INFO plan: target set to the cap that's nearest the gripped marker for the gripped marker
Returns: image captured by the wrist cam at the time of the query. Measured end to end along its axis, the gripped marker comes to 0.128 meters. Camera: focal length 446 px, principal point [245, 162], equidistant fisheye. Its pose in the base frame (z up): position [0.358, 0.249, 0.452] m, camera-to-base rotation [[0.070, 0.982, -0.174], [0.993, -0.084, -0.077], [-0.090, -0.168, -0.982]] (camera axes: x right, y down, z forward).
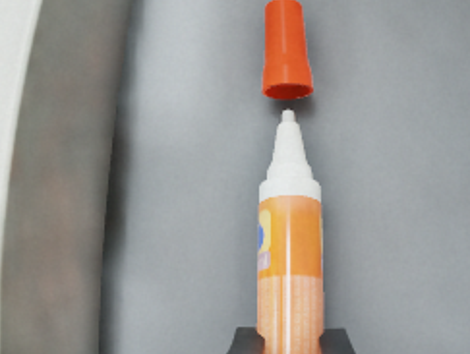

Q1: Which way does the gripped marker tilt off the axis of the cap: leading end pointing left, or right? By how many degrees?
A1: 0.9° right
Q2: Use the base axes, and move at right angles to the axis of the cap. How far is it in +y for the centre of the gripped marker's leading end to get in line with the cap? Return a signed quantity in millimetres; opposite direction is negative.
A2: 0.0
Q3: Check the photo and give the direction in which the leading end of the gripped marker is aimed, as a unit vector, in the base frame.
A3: [-0.96, 0.07, -0.28]
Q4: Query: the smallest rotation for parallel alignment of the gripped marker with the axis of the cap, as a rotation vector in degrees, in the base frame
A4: [1, 16, 1]
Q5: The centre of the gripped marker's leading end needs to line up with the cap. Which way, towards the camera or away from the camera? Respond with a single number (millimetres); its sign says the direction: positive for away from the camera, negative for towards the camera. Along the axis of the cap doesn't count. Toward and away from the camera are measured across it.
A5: -4.4
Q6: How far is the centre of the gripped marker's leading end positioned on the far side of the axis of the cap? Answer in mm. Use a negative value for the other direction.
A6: 4.4
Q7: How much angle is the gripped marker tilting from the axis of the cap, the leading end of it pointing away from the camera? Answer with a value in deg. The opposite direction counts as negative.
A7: 16.3
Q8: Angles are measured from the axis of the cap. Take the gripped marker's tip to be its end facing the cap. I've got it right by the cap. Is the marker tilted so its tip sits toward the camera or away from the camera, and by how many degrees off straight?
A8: Tip away from the camera, 16.3°
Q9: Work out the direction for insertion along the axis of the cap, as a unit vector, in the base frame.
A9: [-1.00, 0.05, 0.00]
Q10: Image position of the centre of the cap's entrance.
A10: [287, 91]
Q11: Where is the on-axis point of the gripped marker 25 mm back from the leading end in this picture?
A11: [289, 193]
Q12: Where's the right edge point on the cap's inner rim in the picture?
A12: [310, 90]
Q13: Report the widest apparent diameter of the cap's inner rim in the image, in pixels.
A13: 46
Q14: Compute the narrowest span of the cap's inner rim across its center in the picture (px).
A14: 15
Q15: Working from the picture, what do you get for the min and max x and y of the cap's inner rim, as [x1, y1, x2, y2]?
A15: [265, 84, 310, 98]
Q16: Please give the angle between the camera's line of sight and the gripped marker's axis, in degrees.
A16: 57.6
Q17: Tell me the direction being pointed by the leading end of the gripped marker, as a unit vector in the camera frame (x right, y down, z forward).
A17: [0.03, -0.90, 0.44]
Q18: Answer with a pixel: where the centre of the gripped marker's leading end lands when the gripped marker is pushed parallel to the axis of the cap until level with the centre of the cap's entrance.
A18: [287, 96]
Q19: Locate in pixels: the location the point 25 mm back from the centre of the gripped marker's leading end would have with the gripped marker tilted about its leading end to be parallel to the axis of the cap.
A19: [291, 199]
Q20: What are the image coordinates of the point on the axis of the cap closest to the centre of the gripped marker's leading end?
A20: [288, 107]
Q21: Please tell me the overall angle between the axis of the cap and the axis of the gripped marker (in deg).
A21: 16.3
